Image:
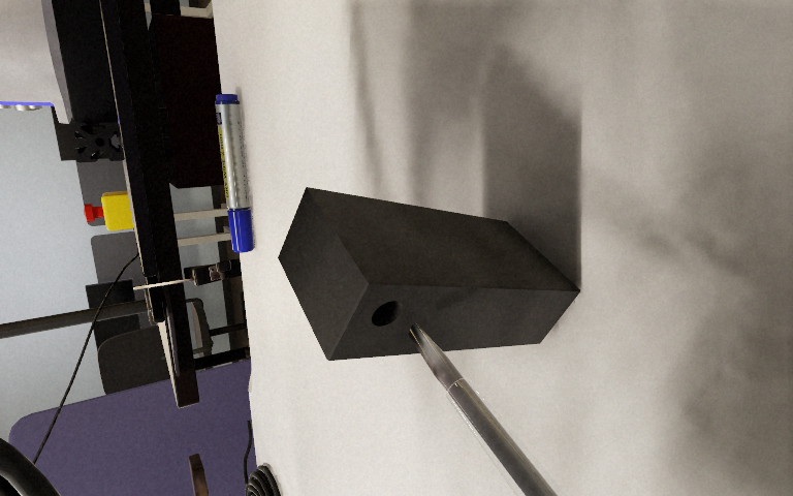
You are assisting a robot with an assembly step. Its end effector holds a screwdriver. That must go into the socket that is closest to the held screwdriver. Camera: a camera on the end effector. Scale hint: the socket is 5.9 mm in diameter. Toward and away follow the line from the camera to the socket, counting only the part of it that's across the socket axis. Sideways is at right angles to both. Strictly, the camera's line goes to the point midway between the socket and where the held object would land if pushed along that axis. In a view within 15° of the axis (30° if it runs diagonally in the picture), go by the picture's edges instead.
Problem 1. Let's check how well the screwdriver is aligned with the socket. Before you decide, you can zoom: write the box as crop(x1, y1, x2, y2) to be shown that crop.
crop(330, 256, 570, 496)
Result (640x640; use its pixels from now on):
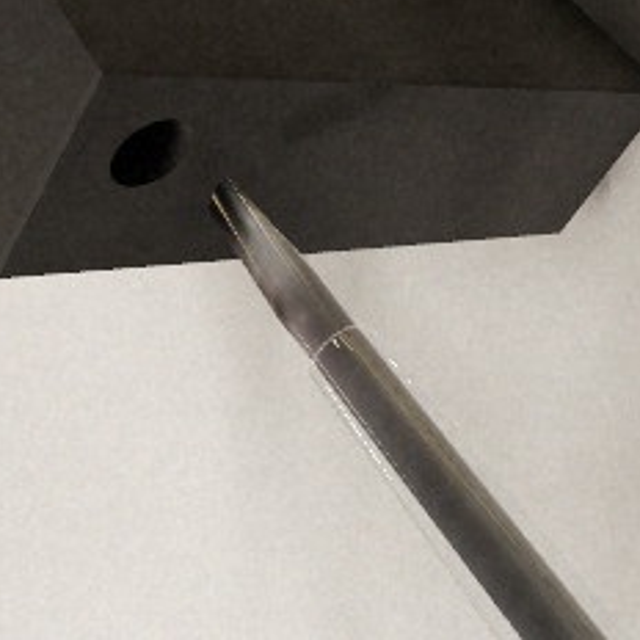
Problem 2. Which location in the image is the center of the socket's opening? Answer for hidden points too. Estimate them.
[151, 153]
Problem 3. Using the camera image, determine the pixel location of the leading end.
[217, 192]
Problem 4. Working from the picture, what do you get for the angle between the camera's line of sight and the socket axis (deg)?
55°
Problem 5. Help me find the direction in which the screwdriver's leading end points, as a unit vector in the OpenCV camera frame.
[-0.50, -0.57, 0.65]
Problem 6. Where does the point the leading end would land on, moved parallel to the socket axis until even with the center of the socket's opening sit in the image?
[201, 168]
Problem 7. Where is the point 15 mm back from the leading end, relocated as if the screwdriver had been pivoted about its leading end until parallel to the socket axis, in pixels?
[340, 374]
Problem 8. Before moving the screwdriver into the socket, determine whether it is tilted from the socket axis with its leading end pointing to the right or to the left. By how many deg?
left, 3°
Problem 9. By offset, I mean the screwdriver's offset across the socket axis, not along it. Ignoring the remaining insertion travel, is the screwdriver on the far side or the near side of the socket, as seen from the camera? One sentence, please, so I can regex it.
It is on the far side.
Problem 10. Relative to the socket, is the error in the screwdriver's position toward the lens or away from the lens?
Away from the lens
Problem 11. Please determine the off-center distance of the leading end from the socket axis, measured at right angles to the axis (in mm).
5.2 mm
